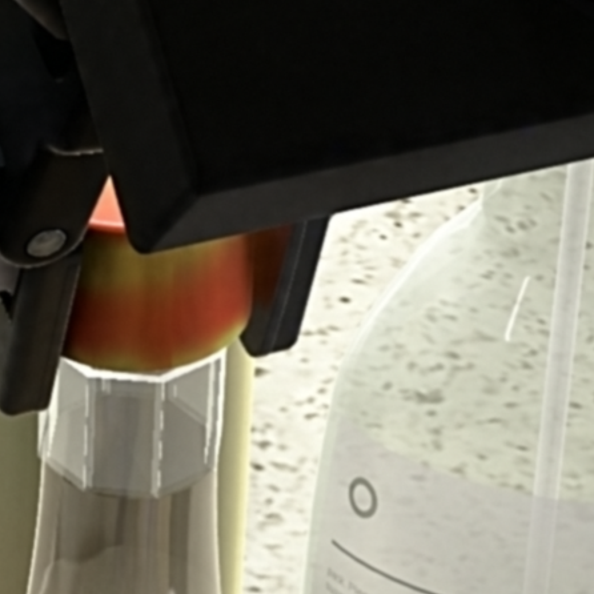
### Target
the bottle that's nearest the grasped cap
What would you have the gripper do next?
Move the grasped cap 2.7 mm further from the camera. Then slide it straight on.
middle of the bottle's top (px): (135, 328)
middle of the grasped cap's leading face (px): (134, 309)
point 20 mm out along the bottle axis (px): (140, 201)
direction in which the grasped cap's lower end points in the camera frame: [0.01, 0.83, 0.56]
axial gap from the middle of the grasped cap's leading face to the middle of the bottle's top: 4.8 mm
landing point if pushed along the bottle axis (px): (133, 339)
